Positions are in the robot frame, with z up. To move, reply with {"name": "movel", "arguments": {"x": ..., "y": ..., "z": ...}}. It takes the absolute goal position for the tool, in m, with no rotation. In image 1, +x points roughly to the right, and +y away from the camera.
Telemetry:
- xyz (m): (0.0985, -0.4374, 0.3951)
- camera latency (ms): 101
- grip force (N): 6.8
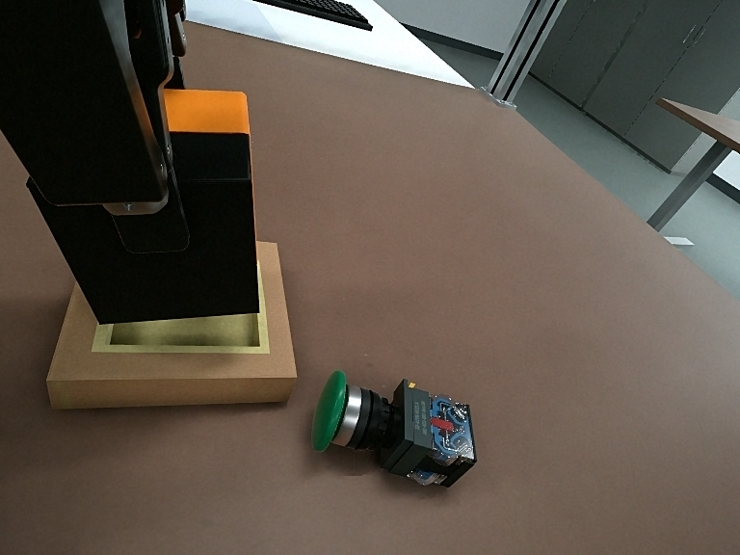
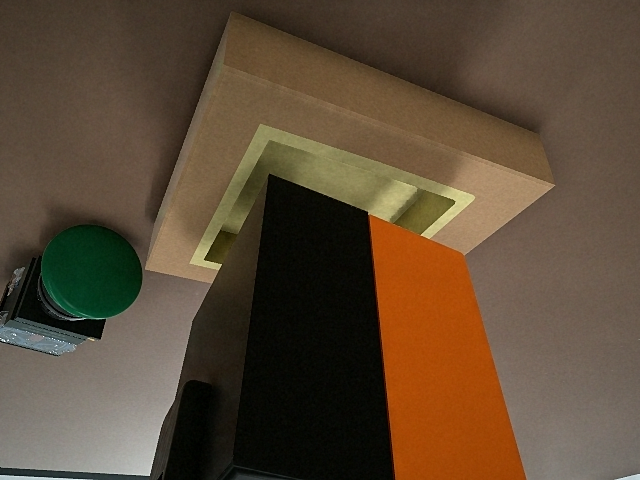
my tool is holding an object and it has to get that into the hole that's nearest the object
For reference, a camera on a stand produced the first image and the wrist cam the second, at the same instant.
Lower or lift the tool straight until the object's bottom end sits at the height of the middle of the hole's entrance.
{"name": "movel", "arguments": {"x": 0.0985, "y": -0.4374, "z": 0.3719}}
